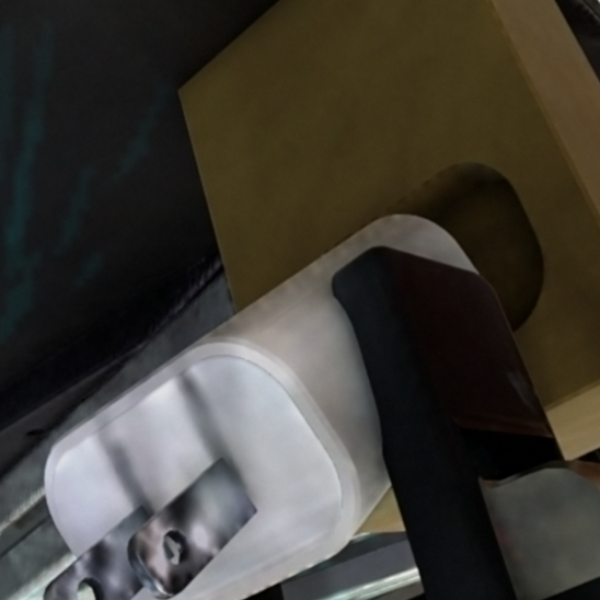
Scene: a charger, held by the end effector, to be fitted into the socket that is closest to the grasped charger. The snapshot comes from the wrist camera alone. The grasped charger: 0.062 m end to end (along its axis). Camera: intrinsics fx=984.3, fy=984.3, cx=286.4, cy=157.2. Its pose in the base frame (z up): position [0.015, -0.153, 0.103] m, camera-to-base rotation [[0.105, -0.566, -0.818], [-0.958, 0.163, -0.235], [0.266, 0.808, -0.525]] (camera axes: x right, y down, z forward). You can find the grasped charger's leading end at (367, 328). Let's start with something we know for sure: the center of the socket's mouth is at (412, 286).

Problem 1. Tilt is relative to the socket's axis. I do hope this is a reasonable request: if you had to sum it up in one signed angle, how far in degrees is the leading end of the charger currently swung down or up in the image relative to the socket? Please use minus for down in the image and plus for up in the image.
+24°
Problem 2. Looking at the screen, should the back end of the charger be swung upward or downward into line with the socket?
upward
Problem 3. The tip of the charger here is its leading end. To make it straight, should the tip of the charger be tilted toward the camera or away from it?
The tip should be tilted 18° toward the camera.
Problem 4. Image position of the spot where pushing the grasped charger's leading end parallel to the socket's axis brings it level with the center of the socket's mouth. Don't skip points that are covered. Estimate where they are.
(415, 337)
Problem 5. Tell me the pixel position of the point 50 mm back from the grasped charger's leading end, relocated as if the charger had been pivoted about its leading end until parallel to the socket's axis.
(76, 275)
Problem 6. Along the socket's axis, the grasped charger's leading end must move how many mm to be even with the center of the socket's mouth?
11.7 mm
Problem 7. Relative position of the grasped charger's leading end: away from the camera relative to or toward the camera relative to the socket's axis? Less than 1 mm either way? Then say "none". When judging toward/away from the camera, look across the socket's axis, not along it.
toward
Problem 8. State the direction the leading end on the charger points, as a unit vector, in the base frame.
[-0.54, -0.68, -0.50]
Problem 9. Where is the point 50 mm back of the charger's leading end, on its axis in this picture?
(167, 510)
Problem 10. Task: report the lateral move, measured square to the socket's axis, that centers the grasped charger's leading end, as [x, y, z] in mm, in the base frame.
[2.0, -1.6, -7.2]
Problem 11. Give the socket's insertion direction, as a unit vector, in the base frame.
[-0.64, -0.77, 0.00]
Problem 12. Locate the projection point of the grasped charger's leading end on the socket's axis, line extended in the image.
(365, 275)
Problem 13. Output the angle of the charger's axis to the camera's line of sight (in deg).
32°
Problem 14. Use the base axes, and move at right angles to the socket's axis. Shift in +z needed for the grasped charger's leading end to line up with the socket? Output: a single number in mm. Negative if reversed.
-7.2
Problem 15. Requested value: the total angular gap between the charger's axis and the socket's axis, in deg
30°
